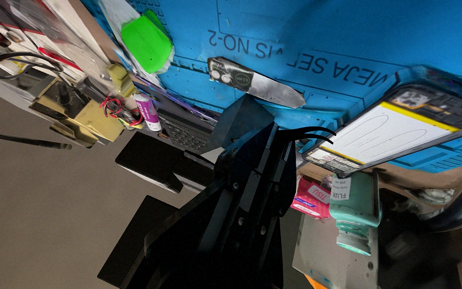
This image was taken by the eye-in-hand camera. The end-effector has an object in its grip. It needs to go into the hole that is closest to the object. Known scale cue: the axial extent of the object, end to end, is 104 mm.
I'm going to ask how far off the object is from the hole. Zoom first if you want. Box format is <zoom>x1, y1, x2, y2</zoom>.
<zoom>190, 90, 290, 190</zoom>
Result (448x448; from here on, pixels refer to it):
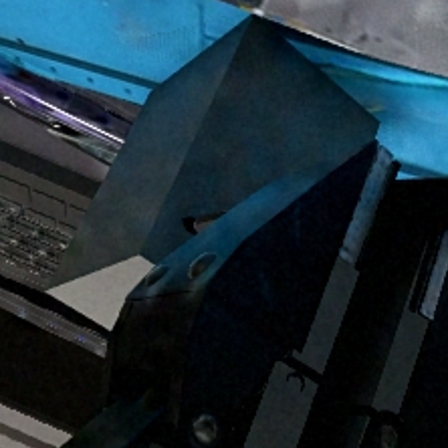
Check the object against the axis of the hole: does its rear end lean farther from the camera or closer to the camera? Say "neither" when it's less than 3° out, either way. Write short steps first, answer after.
Leading end at (202, 231)
50 mm back along its center line: (327, 217)
If it were straight, that would be at (344, 176)
The difference has a component of 27.5 px closer to the camera
At about 3.79 px/mm, that's 27.5 / 3.79 = 7.3 mm
Its rear end leans asin(7.3 / 50) = 8° that way, so its leading end points farther from the camera
Answer: closer
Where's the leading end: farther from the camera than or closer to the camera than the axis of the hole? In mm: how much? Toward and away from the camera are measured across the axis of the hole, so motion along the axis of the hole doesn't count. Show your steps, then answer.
Leading end at (202, 231), hole at (201, 232)
Gap along the axis ≈ 2.8 mm
Pushed straight in, it lands at (196, 233)
Its miss has a component of 5.5 px closer to the camera
Scale that way ≈ 3.26 px/mm
Offset = 5.5 / 3.26 = 1.7 mm
Answer: 1.7 mm closer
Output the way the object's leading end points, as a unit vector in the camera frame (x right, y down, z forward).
[-0.44, 0.03, 0.90]
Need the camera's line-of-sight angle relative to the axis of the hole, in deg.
35
